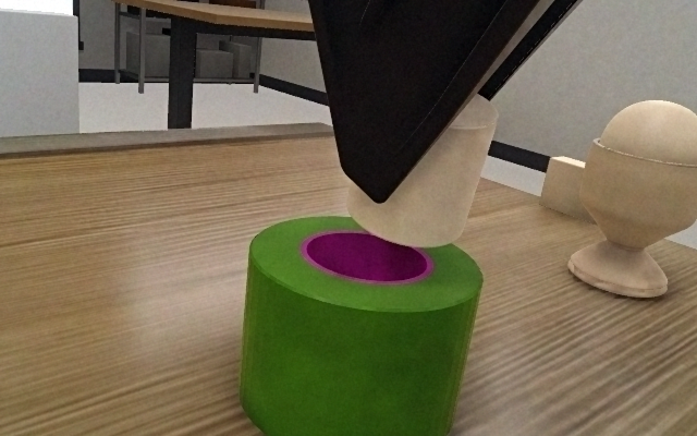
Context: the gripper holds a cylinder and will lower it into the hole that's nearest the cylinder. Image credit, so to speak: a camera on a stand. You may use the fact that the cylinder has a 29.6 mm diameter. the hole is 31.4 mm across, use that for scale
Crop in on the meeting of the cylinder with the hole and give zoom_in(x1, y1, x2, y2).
zoom_in(250, 90, 570, 410)
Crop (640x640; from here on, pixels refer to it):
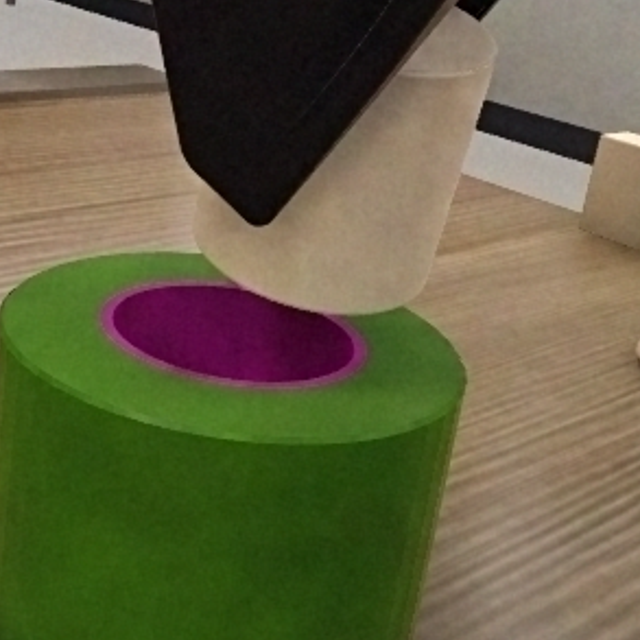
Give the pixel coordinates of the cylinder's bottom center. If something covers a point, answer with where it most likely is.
(308, 248)
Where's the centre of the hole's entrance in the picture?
(233, 329)
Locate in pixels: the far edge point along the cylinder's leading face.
(316, 193)
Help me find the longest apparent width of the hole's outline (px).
244 px
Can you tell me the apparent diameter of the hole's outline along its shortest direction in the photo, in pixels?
90 px
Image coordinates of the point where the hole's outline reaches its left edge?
(112, 311)
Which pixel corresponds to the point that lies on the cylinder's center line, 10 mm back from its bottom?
(327, 177)
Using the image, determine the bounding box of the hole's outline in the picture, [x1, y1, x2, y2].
[112, 285, 354, 381]
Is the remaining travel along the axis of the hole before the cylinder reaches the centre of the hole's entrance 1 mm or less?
no
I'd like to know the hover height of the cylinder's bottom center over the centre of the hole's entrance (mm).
13 mm
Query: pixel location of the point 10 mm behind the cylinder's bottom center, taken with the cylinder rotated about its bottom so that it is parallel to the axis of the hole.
(321, 169)
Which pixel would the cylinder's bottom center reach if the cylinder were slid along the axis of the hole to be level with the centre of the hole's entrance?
(293, 346)
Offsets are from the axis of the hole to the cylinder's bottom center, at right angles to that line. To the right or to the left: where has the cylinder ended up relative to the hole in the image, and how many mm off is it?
To the right, 8 mm
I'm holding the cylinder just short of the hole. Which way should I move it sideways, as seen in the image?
Left.
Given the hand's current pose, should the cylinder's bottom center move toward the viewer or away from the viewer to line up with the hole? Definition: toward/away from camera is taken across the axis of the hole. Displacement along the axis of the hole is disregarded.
away
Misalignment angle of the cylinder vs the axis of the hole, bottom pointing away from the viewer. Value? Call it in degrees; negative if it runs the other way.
12.3
